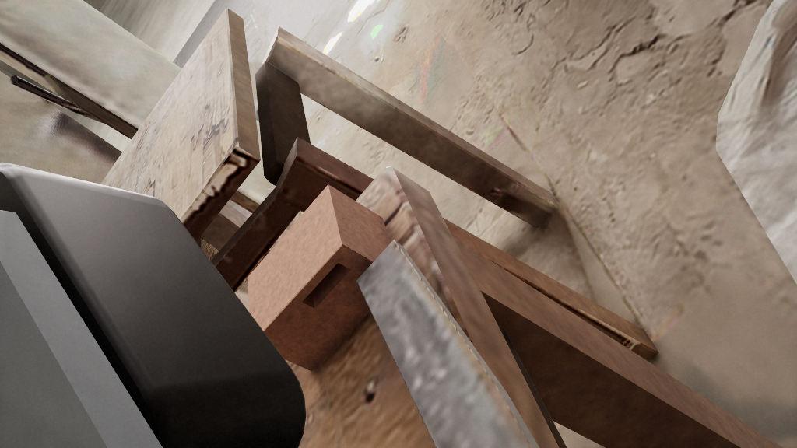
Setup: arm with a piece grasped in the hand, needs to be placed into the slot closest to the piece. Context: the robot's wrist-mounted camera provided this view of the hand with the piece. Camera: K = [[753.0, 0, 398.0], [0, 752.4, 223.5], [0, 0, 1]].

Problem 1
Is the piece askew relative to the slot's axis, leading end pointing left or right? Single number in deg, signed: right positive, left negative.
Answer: -7
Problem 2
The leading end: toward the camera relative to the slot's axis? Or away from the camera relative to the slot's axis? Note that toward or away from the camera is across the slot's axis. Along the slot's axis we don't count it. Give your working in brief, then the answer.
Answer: Leading end at (379, 262), slot at (326, 286)
Gap along the axis ≈ 2.6 mm
Pushed straight in, it lands at (378, 257)
Its miss has a component of 15.4 px toward the camera
Scale that way ≈ 2.15 px/mm
Offset = 15.4 / 2.15 = 7.2 mm
Final answer: Toward
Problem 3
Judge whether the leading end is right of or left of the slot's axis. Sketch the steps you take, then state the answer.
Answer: Leading end at (379, 262), slot at (326, 286)
Gap along the axis ≈ 2.6 mm
Pushed straight in, it lands at (378, 257)
Its miss has a component of 57.4 px right
Scale that way ≈ 2.77 px/mm
Offset = 57.4 / 2.77 = 20.7 mm
Final answer: Right
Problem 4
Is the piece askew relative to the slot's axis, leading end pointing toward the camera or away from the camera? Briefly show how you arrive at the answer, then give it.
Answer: Leading end at (379, 262)
50 mm back along its center line: (424, 340)
If it were straight, that would be at (408, 360)
The difference has a component of 13.7 px toward the camera
At about 2.34 px/mm, that's 13.7 / 2.34 = 5.9 mm
Its tail end leans asin(5.9 / 50) = 7° that way, so its leading end points away from the camera
Final answer: Away
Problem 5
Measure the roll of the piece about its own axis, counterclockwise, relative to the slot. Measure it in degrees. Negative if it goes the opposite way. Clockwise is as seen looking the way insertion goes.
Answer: -8
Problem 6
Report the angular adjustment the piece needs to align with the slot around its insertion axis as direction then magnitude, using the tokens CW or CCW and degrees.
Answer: CCW 8
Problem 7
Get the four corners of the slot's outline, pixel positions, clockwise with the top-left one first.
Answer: (338, 262), (351, 269), (314, 308), (301, 302)
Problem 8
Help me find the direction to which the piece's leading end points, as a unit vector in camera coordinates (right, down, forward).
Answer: [-0.29, -0.43, 0.85]
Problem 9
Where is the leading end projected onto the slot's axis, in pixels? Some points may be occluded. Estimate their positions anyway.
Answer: (327, 290)
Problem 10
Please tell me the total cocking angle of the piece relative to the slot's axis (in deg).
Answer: 10
